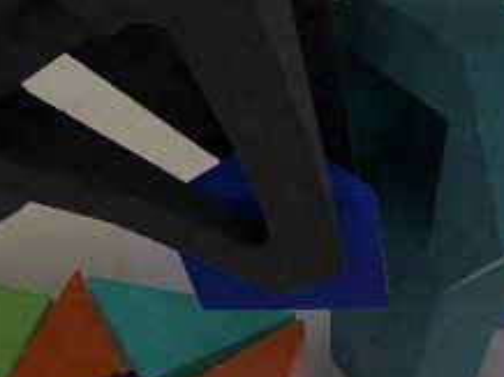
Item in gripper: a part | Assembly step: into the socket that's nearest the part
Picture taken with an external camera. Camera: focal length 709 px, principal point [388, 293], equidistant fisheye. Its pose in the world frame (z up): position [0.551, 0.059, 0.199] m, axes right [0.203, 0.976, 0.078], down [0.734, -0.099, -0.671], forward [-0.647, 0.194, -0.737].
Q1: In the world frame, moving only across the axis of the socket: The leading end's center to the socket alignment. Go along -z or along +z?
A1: +z

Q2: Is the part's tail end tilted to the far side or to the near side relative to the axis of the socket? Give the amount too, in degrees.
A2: 2 degrees to the far side

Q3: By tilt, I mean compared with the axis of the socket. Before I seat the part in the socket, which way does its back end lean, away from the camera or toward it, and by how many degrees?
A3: Away from the camera, by 2 degrees.

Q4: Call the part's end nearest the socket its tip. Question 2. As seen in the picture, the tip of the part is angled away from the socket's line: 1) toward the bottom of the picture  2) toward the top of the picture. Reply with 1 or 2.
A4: 2

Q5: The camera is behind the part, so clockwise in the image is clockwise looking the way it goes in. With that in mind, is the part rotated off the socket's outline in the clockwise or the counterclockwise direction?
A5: It's rotated off in the counterclockwise direction.

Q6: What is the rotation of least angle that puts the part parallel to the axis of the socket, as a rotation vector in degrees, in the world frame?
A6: [-7, -3, -5]

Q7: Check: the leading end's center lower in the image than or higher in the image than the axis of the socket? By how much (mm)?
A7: 8 mm lower

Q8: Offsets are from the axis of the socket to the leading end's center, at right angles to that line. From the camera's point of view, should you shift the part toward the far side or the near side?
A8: The near side

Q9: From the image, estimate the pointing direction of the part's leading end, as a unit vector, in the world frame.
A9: [-0.49, 0.86, 0.14]
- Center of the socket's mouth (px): [386, 150]
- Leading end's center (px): [336, 216]
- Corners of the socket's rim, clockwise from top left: [345, 44], [448, 121], [426, 256], [339, 172]
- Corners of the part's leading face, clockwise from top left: [279, 126], [376, 189], [392, 306], [306, 237]
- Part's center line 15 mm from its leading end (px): [270, 259]
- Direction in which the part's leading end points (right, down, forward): [0.75, -0.54, 0.39]
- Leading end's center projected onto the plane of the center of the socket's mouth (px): [382, 197]
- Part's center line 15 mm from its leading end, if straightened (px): [265, 246]
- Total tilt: 9 degrees
